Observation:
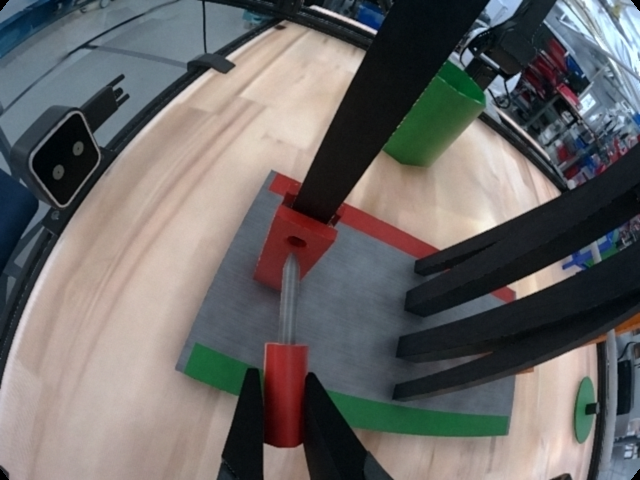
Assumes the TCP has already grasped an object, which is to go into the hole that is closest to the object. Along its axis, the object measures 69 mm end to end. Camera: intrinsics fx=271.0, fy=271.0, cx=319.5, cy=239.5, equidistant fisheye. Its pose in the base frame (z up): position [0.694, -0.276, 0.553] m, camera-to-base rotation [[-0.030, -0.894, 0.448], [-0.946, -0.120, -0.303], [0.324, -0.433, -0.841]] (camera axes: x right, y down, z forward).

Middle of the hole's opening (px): (296, 243)
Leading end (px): (292, 253)
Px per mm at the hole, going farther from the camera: 1.3
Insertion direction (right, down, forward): [0.27, -0.81, 0.52]
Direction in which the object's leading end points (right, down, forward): [0.04, -0.94, 0.35]
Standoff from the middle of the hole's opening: 0.0029 m
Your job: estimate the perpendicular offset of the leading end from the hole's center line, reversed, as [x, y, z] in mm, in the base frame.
[0.1, 0.3, 2.1]
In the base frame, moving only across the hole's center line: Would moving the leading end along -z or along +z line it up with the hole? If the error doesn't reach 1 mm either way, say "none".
+z
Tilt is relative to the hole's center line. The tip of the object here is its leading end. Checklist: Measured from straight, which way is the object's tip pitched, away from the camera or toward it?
The tip is pitched 8.9° toward the camera.
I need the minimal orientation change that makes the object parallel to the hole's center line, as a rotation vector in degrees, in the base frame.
[2, 7, -17]
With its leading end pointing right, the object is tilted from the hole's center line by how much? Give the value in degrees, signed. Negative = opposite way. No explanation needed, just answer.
-15.9
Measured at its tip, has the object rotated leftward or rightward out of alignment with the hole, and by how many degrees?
Leftward, 15.9°
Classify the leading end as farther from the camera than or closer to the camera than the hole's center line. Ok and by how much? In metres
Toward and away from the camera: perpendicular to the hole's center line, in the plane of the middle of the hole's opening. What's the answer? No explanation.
Farther, 0.0021 m
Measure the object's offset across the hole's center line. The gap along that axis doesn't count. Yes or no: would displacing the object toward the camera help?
Yes
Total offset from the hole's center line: 0.0021 m
